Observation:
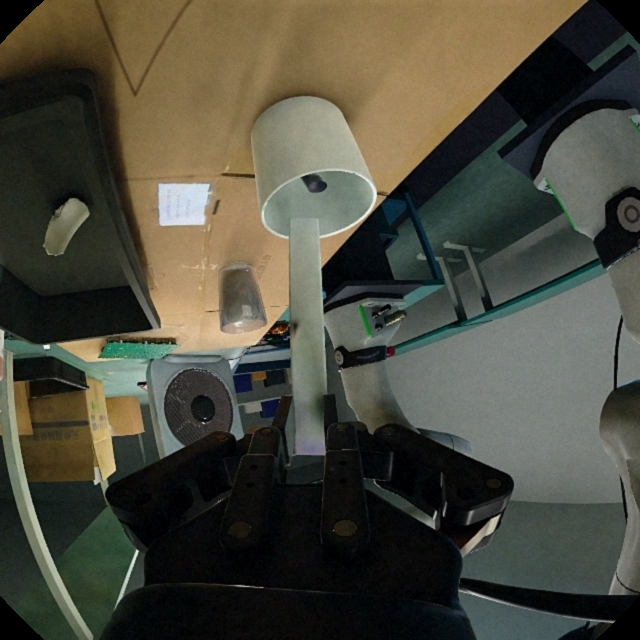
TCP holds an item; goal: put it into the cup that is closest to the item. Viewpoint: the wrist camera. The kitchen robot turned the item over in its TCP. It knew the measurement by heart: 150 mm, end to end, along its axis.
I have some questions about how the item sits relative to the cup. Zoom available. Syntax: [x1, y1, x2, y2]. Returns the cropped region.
[150, 30, 450, 330]
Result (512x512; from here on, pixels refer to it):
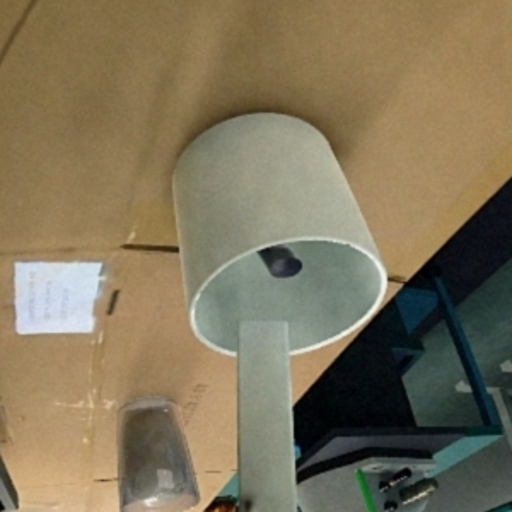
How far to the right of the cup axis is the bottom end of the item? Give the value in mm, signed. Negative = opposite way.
-12.6
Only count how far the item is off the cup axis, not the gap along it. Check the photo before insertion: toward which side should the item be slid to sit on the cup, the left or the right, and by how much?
The right, 12.6 mm
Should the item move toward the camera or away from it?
away
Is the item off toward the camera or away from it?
toward
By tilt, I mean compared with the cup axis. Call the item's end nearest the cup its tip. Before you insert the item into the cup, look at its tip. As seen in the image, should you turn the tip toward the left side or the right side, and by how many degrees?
The left side, 10 degrees
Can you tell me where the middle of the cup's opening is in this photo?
[290, 307]
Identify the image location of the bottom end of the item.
[262, 322]
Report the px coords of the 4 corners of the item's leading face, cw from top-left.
[236, 321], [287, 318], [287, 324], [237, 326]
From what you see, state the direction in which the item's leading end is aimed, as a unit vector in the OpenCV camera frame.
[-0.04, -0.97, 0.24]
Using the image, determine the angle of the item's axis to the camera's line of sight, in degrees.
56°
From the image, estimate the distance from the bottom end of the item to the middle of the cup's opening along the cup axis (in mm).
5.8 mm
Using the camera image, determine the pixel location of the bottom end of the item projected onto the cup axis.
[293, 318]
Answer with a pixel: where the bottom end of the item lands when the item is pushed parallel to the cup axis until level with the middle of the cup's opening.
[259, 311]
